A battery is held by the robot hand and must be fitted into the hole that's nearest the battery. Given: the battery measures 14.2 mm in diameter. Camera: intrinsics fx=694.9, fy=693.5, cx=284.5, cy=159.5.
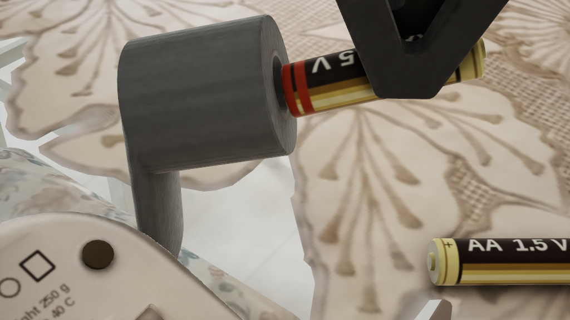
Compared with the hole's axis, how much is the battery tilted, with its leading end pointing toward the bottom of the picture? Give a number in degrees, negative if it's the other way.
3
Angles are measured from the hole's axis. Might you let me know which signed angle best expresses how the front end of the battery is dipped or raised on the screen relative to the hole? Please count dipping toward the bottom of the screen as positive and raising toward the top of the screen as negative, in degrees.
+3°
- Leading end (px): (287, 92)
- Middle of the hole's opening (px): (280, 84)
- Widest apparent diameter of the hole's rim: 59 px
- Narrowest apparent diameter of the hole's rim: 12 px
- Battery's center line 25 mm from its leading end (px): (382, 70)
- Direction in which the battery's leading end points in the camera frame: [-0.96, 0.20, 0.21]
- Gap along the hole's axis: 1.5 mm
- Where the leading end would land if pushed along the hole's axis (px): (281, 93)
